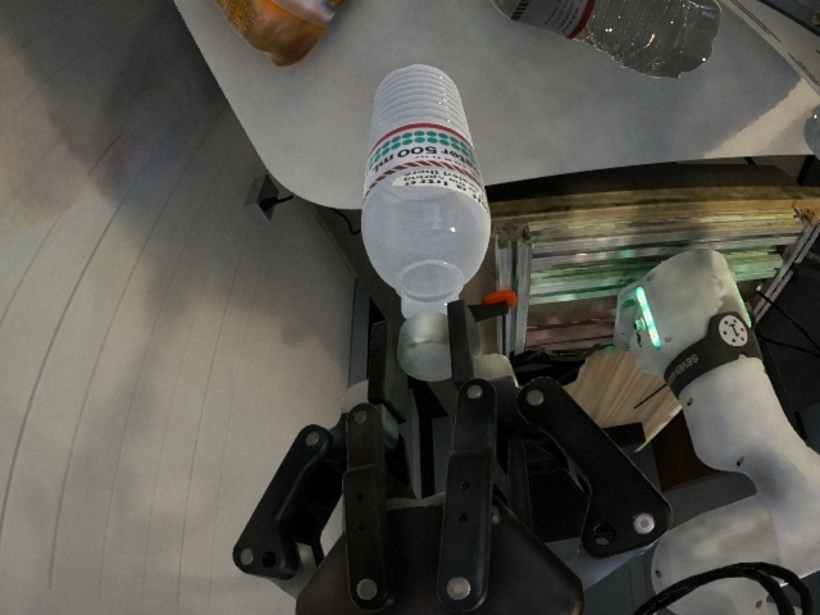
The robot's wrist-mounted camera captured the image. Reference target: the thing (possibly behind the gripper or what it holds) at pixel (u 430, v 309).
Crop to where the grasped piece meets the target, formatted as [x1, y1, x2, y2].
[340, 270, 470, 400]
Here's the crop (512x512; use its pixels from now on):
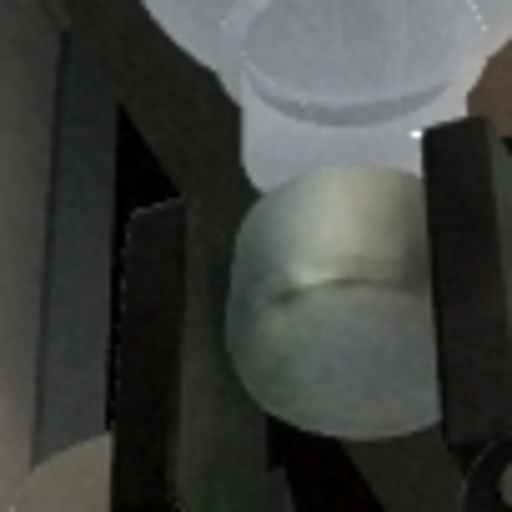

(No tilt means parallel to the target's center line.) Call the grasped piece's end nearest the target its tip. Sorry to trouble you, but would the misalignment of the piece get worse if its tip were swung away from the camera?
Yes

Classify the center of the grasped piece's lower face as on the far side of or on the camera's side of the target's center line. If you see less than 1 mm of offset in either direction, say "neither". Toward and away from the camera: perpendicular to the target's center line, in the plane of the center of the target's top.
far side

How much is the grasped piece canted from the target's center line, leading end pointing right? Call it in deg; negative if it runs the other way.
+3.7

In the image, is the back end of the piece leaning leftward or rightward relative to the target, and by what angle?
Leftward, 3.7°
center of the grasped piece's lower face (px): (363, 260)
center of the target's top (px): (356, 156)
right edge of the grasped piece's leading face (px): (492, 258)
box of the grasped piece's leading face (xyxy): [235, 164, 491, 346]
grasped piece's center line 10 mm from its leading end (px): (360, 332)
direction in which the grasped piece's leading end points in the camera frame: [0.06, -0.67, 0.74]

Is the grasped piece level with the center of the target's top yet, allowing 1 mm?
no
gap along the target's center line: 9 mm
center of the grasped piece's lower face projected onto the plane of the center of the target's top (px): (358, 186)
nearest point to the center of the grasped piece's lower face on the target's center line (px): (361, 231)
